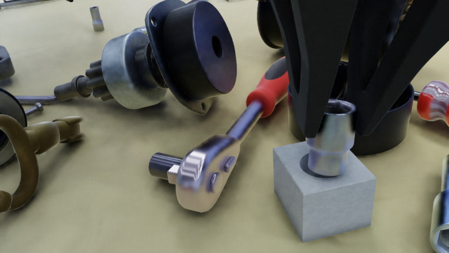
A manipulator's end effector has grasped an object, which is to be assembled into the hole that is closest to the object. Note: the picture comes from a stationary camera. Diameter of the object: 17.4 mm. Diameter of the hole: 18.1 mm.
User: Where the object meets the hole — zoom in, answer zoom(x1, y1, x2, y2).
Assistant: zoom(260, 100, 380, 220)
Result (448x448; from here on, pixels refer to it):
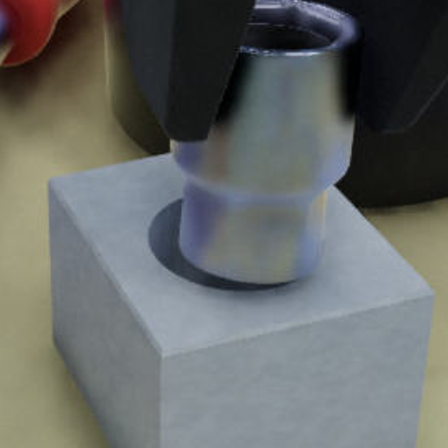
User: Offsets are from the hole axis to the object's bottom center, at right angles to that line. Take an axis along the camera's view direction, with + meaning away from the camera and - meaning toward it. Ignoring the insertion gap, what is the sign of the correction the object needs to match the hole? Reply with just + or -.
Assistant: +
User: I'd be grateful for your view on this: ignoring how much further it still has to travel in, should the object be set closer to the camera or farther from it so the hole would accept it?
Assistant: farther
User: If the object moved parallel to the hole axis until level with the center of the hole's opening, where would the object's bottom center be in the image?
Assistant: [249, 261]
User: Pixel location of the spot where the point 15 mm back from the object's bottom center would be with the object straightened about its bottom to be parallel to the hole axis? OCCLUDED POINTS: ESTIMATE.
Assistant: [255, 126]
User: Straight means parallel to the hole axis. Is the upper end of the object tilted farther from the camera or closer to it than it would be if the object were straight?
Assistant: farther
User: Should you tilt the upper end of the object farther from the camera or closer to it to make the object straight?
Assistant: closer
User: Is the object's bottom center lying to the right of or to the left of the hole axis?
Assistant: Right
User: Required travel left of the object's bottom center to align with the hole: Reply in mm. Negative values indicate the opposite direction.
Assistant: +1.5
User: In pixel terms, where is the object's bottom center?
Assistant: [249, 250]
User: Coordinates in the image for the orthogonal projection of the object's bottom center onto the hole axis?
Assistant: [235, 227]
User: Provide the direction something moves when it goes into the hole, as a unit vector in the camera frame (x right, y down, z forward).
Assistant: [0.09, 0.86, 0.50]
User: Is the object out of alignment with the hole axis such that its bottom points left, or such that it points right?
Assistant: Left
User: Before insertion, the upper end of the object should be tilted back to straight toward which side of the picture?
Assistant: Left
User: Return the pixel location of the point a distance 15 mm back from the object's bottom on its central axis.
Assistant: [262, 115]
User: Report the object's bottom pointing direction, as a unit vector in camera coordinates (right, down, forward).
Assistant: [0.01, 0.93, 0.37]
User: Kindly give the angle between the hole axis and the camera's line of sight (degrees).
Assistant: 54
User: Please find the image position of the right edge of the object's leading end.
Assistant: [321, 258]
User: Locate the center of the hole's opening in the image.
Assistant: [234, 238]
